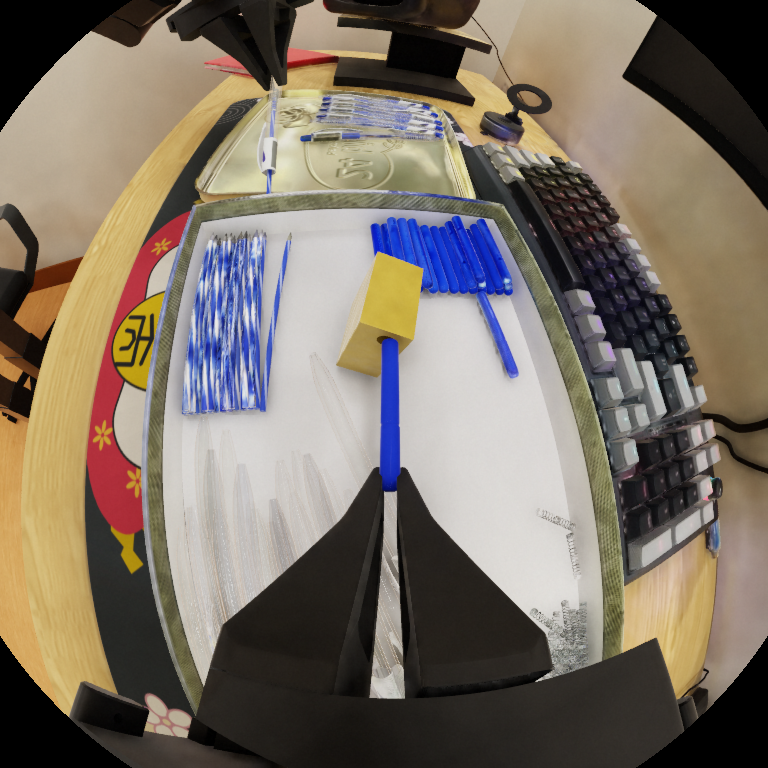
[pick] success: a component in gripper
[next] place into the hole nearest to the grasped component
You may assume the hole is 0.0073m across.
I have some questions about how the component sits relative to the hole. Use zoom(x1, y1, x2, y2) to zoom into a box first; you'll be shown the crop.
zoom(340, 320, 450, 430)
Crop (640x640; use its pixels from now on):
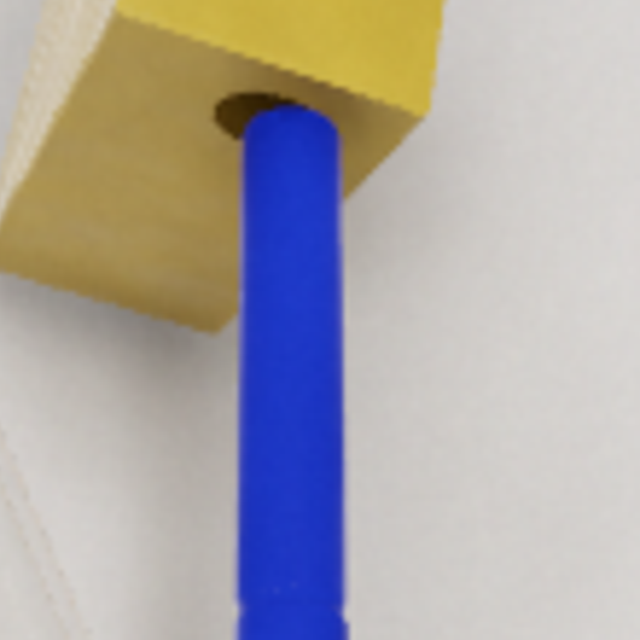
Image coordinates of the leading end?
(290, 133)
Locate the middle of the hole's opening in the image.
(267, 121)
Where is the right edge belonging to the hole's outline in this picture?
(322, 132)
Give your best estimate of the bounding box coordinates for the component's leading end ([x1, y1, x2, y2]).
[241, 104, 340, 162]
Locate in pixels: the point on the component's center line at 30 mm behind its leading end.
(291, 553)
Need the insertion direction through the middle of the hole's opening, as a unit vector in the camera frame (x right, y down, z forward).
[0.16, -0.91, 0.38]
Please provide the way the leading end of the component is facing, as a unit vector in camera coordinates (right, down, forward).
[0.01, -0.88, 0.47]
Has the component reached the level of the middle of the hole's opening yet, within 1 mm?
Yes
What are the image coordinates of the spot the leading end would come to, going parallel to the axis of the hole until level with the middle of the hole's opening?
(292, 126)
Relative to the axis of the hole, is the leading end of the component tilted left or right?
Left
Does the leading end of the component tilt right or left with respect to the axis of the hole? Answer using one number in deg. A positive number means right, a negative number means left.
-8.4
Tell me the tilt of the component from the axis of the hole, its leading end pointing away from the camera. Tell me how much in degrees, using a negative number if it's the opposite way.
6.5
